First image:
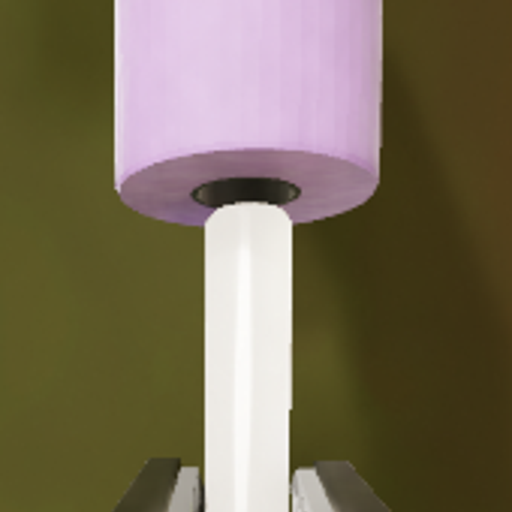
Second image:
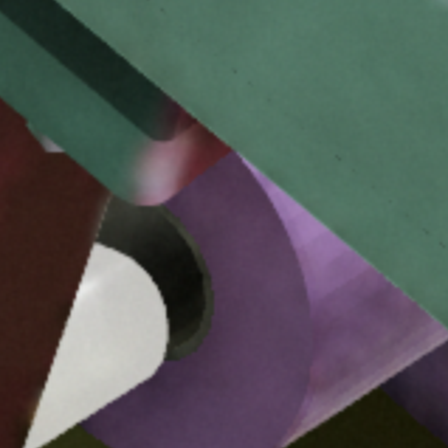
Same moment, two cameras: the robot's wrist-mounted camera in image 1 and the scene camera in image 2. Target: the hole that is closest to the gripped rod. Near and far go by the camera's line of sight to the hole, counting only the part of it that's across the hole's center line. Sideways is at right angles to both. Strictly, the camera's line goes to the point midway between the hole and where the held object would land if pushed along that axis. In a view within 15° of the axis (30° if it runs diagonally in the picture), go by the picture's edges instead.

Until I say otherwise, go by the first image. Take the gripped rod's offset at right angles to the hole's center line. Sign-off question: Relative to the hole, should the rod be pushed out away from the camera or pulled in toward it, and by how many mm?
In toward the camera, 1.7 mm
